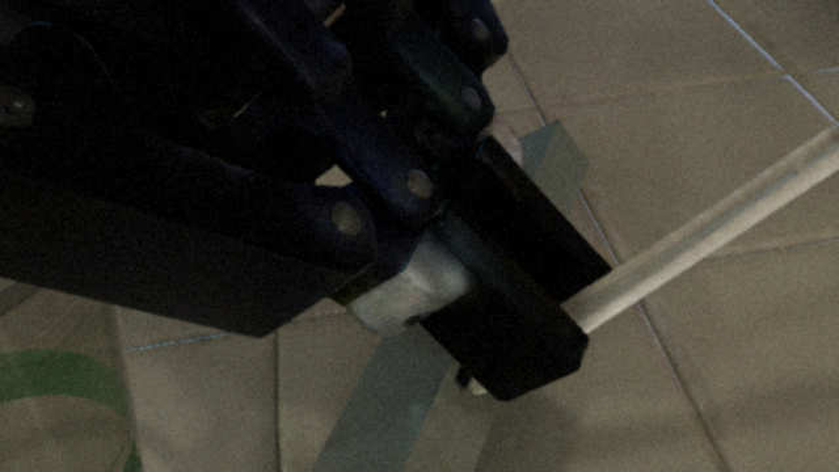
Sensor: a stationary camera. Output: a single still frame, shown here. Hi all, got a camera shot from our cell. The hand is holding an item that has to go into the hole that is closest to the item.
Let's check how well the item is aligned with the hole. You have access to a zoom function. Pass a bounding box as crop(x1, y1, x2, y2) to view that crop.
crop(360, 122, 710, 472)
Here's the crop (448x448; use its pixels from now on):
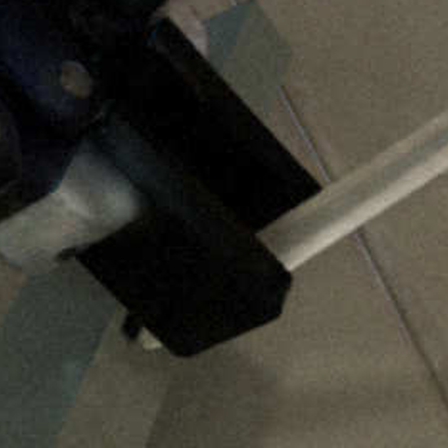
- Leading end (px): (142, 337)
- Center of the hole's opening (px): (142, 305)
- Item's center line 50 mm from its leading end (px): (361, 191)
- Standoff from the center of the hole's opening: 2.7 mm
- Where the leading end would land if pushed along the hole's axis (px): (129, 341)

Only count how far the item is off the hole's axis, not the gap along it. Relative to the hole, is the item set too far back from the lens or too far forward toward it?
Too far forward toward the lens, 6.3 mm.

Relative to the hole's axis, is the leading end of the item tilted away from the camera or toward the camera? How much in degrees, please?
Away, 8°

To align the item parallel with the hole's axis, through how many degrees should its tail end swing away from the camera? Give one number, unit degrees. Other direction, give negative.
8

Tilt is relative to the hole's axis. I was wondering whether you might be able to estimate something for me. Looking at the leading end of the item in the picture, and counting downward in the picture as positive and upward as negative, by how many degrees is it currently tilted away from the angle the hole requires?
+12°

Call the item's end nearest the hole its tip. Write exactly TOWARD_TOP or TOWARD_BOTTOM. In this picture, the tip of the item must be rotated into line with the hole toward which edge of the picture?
TOWARD_TOP
